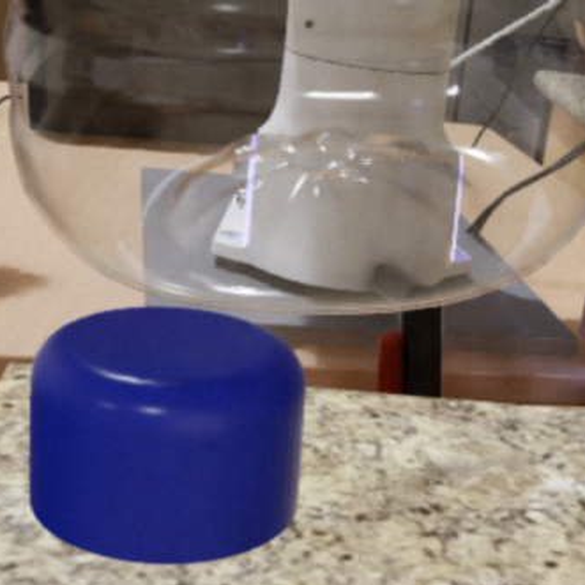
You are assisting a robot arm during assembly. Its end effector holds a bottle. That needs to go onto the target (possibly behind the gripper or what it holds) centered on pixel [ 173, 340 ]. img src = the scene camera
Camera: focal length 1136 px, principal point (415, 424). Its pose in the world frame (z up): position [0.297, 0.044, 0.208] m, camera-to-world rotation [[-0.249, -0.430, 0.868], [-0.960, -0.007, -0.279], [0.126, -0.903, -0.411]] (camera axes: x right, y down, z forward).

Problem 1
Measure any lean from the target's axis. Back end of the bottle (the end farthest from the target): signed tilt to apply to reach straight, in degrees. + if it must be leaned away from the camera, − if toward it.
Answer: 10°
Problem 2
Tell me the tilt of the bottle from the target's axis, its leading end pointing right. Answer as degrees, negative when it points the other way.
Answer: 7
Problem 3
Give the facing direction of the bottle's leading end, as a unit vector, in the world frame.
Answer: [0.15, -0.15, -0.98]
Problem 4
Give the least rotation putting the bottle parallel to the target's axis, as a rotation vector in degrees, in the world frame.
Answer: [9, 9, 0]
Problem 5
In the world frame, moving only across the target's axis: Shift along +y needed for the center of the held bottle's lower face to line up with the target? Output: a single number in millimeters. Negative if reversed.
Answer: 16.9
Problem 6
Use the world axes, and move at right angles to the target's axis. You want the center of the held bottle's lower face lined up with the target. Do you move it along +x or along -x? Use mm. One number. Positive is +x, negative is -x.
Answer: -4.5
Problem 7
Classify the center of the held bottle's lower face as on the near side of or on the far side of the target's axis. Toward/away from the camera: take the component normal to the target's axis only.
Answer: far side
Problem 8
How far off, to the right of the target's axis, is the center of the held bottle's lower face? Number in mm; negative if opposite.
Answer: 16.1
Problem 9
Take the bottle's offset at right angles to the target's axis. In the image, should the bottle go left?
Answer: Yes
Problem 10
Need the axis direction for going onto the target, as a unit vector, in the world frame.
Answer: [0.00, 0.00, -1.00]
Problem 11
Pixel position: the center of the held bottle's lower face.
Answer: (325, 214)
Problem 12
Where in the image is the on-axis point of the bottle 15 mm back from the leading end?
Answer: (320, 85)
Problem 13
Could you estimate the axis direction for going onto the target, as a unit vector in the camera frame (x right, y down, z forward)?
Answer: [-0.13, 0.90, 0.41]
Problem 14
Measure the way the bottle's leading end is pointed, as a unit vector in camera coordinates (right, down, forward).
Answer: [-0.01, 0.82, 0.58]
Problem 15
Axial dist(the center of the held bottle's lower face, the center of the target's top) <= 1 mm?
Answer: no
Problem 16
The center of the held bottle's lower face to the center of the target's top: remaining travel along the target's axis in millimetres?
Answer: 14.3 mm
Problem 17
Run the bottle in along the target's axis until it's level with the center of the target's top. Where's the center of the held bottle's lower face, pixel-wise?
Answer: (314, 330)
